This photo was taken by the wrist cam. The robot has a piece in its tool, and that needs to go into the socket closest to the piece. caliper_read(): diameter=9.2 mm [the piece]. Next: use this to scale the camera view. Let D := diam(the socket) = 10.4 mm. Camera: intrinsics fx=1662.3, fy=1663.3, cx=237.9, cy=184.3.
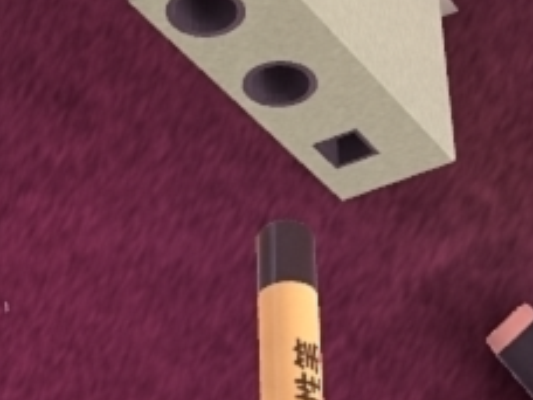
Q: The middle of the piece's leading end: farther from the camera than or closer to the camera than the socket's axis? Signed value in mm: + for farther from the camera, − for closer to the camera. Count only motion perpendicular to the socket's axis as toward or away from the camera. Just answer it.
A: -4.1
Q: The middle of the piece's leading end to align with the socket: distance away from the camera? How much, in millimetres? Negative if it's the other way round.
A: +4.1
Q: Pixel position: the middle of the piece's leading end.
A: (285, 232)
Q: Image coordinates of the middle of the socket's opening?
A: (279, 84)
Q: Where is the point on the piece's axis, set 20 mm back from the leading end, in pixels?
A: (289, 342)
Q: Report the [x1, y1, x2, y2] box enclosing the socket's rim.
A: [249, 65, 309, 102]
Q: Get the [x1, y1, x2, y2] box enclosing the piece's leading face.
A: [256, 216, 313, 248]
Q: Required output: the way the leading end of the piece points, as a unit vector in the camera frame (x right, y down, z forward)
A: [-0.02, -0.81, 0.58]
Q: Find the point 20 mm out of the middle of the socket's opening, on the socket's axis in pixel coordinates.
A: (282, 180)
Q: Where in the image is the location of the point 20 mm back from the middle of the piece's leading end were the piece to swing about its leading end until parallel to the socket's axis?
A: (288, 344)
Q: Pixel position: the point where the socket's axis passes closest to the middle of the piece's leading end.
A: (284, 246)
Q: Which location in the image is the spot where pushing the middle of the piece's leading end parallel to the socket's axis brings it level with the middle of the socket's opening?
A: (280, 69)
